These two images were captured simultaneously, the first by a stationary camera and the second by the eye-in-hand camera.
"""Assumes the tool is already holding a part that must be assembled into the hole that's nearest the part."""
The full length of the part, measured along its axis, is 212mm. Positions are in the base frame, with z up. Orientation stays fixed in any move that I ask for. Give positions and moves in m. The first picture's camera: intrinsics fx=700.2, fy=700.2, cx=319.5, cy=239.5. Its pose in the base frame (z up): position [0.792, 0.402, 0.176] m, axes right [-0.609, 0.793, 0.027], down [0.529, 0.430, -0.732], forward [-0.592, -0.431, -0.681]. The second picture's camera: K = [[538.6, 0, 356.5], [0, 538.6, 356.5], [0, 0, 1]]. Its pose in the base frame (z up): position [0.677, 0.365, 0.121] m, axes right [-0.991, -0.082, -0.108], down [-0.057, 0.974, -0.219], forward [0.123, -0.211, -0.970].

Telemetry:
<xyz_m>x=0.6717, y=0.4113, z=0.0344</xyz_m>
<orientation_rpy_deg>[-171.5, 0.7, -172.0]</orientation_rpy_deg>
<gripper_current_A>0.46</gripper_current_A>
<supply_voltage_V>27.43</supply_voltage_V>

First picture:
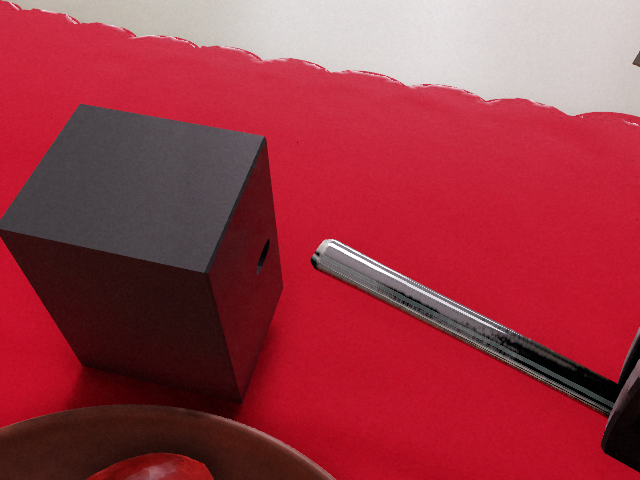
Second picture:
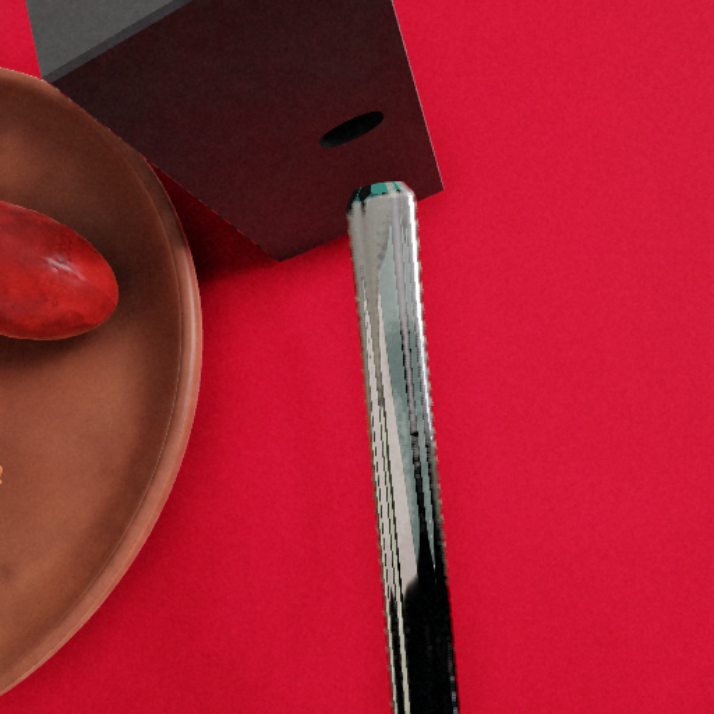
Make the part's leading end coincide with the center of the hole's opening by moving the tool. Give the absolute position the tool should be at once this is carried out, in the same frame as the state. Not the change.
x=0.6779, y=0.3973, z=0.0282
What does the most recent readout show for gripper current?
0.46 A
